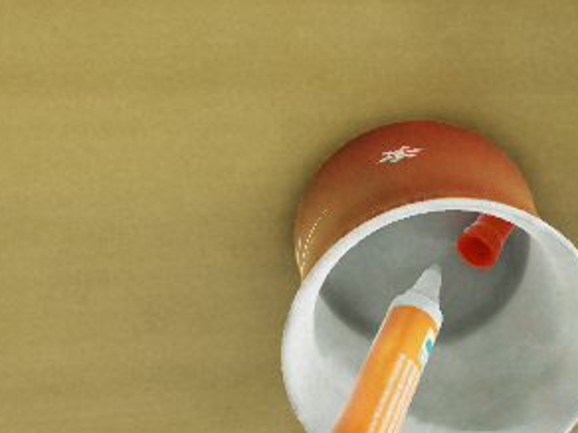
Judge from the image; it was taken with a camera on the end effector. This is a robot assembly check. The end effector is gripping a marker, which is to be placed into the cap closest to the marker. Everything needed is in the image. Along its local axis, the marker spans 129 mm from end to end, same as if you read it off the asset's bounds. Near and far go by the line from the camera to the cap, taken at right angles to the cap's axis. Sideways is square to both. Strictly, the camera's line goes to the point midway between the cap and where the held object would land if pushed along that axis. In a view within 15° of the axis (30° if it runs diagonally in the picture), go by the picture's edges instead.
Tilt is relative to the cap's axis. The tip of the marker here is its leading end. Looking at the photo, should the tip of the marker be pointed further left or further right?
It should be pointed further right.
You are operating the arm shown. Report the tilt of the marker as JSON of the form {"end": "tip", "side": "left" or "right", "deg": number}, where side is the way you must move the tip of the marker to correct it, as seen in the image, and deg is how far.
{"end": "tip", "side": "right", "deg": 9}
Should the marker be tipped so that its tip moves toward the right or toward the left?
Its tip should move toward the right.
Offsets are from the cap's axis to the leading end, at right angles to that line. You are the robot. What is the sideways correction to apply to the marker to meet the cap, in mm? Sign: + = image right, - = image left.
+7 mm
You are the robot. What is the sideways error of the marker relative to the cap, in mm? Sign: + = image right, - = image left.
-7 mm
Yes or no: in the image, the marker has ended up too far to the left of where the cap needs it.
Yes
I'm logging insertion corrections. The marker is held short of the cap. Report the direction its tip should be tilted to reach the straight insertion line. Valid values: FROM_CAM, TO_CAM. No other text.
TO_CAM
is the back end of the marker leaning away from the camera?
no
